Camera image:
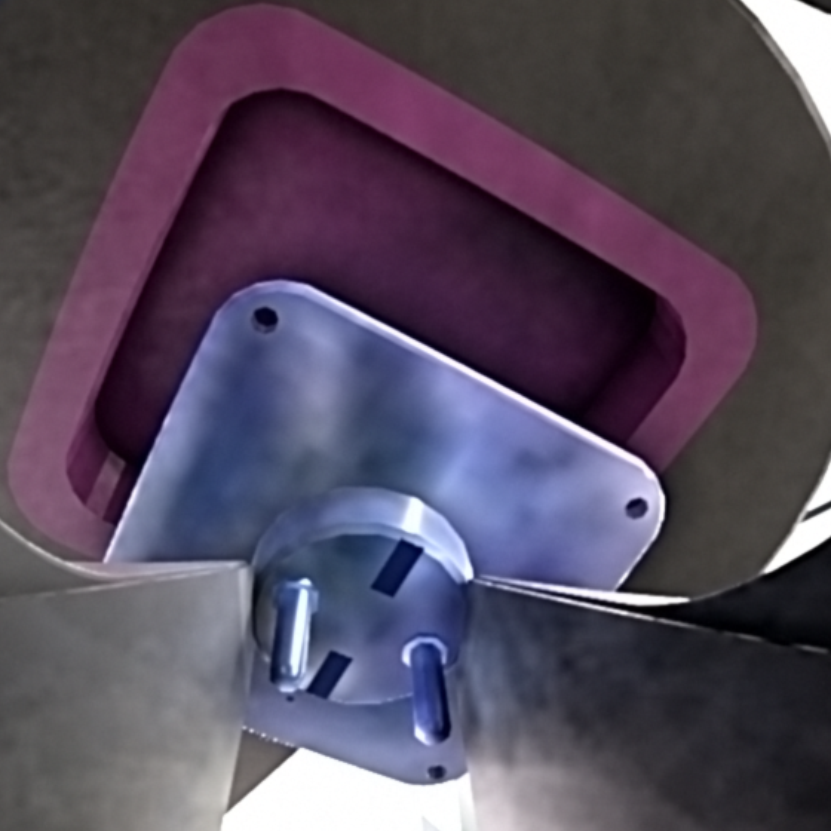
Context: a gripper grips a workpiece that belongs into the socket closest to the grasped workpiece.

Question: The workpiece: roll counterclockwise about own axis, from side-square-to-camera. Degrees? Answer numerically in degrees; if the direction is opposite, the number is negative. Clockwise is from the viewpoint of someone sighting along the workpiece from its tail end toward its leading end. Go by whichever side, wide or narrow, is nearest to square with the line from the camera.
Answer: -27

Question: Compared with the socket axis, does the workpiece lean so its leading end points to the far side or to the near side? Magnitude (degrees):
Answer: far side, 7°

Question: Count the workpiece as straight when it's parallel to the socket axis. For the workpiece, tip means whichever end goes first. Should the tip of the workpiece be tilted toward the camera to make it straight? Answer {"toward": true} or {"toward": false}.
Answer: {"toward": true}

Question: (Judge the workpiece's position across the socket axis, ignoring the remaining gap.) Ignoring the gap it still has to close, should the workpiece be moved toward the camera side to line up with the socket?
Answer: Yes

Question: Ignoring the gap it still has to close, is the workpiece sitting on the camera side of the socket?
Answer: No

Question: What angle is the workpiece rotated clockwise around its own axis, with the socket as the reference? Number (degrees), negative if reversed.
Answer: 0

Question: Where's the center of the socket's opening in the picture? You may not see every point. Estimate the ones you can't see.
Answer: (361, 416)

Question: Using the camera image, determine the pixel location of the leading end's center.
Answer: (361, 572)

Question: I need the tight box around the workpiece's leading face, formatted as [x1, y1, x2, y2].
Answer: [71, 252, 684, 788]

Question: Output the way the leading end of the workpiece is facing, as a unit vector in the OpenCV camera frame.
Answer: [-0.11, -0.41, 0.91]

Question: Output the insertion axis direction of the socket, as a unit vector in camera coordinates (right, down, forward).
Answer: [-0.09, -0.52, 0.85]

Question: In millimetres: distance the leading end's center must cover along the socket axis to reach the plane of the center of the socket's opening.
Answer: 7.7 mm

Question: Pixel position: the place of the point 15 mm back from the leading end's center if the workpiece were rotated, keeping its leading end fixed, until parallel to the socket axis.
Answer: (359, 650)

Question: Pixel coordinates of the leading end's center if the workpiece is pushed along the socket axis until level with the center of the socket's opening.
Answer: (361, 537)
